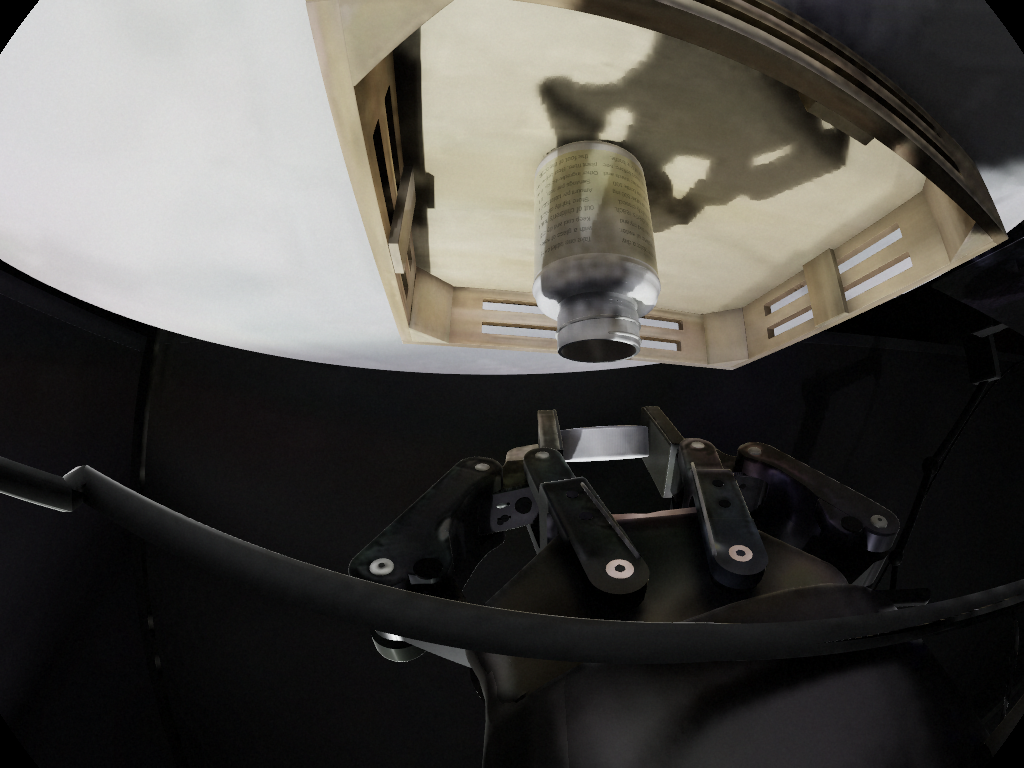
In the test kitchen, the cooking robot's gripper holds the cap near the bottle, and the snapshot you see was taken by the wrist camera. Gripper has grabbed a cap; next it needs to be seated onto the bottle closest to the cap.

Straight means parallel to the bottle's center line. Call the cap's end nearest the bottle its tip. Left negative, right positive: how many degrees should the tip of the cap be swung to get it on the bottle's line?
3°
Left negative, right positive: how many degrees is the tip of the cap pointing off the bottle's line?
-3°
